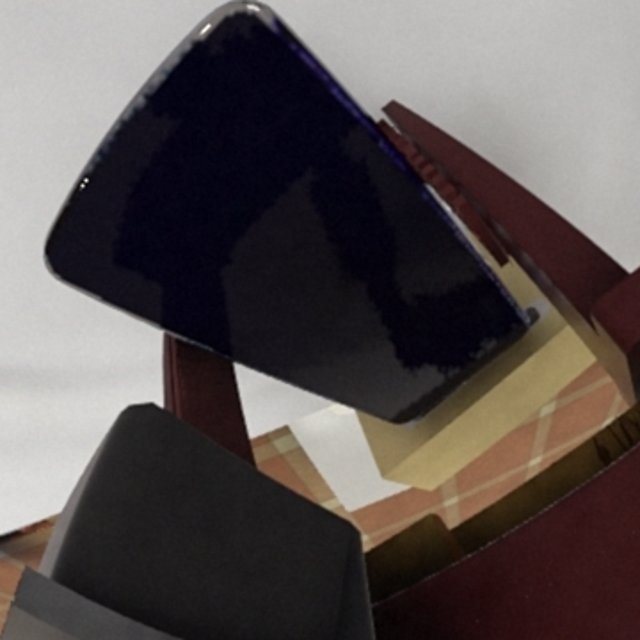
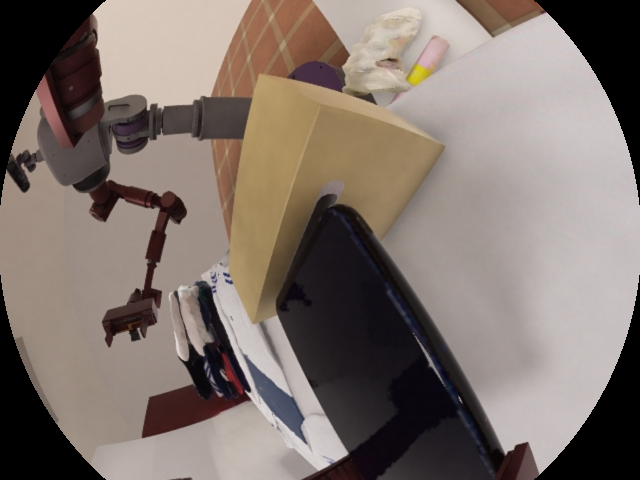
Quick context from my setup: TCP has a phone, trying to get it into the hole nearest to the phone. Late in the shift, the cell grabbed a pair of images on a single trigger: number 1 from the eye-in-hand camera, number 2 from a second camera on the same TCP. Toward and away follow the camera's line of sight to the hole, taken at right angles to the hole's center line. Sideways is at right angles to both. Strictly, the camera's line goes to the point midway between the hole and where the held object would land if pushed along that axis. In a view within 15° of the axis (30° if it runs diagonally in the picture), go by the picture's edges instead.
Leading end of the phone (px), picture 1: [464, 375]
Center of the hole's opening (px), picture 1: [472, 365]
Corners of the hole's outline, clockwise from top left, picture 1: [407, 410], [531, 304], [543, 316], [414, 424]
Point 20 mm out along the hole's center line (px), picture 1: [449, 348]
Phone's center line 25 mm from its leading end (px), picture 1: [437, 357]
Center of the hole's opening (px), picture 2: [299, 262]
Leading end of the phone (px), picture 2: [299, 262]
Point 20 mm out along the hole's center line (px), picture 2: [323, 299]
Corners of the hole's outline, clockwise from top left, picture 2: [320, 194], [340, 192], [288, 299], [275, 304]
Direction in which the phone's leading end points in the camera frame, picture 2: [-0.44, -0.76, 0.49]
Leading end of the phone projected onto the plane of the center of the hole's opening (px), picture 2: [295, 257]
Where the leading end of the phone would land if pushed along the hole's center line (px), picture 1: [467, 378]
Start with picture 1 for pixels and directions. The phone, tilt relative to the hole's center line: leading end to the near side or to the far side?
Far side
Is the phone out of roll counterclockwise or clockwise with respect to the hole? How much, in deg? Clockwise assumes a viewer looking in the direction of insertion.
2.4° clockwise
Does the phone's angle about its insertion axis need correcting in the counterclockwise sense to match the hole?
Yes.
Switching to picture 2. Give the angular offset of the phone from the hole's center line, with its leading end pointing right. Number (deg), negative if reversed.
6.2
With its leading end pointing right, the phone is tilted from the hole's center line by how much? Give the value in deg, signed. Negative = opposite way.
6.2
